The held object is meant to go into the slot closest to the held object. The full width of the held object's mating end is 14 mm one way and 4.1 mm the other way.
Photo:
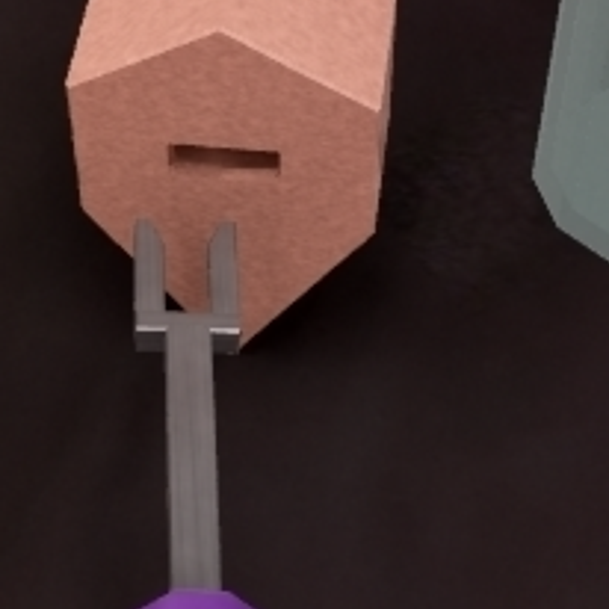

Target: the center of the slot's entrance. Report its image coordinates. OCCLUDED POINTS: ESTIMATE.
(223, 163)

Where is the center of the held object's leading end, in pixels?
(184, 229)

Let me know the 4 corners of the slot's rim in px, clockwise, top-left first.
(166, 142), (280, 152), (280, 183), (168, 174)

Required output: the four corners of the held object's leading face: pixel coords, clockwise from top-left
(135, 216), (235, 220), (233, 241), (133, 238)

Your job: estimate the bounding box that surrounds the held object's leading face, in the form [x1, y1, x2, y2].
[133, 216, 235, 241]

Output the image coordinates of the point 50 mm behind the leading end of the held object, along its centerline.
(192, 503)

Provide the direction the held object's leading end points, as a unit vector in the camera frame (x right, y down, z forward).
[-0.03, -0.73, 0.68]

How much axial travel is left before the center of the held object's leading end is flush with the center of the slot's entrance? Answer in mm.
12 mm

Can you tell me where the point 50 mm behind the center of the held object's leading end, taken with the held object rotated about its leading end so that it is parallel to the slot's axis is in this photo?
(122, 526)

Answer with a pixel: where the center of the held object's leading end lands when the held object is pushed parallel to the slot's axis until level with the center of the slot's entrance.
(197, 168)

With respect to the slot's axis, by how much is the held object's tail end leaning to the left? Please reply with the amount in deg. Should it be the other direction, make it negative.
-9

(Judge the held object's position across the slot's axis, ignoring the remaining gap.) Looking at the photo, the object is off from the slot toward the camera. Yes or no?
No

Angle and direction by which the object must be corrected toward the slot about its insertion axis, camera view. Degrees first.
6° counterclockwise

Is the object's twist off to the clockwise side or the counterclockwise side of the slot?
clockwise

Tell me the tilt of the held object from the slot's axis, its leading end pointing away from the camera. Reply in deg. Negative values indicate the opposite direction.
+8

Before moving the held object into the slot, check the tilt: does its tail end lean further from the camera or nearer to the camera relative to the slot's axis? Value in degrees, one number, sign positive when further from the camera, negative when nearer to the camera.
-8

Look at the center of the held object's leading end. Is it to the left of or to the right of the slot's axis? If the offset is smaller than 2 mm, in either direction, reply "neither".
Left

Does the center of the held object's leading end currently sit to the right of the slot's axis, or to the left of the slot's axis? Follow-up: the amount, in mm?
Left, 4 mm

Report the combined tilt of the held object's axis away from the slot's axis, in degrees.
12°
